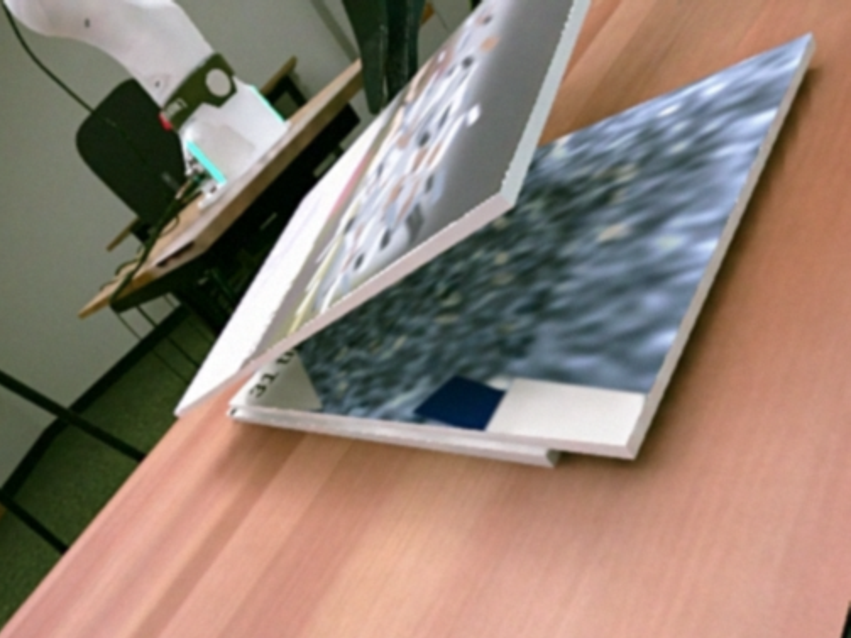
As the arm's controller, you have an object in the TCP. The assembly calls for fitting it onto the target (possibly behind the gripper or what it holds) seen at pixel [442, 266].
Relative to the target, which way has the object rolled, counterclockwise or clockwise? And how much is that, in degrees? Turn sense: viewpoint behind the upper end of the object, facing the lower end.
10° counterclockwise
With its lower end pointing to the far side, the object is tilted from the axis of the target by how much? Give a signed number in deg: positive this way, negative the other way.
-1
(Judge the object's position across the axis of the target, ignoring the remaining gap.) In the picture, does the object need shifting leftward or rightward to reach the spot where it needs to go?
It needs shifting rightward.
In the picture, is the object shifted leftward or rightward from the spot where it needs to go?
It's shifted leftward.
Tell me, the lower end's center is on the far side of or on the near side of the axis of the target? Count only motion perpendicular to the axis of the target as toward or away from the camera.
Near side
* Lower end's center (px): (351, 206)
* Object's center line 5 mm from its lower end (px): (343, 200)
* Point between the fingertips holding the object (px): (389, 122)
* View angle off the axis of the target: 69°
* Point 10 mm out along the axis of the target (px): (432, 251)
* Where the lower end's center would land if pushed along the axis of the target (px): (417, 292)
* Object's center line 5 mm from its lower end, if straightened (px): (344, 198)
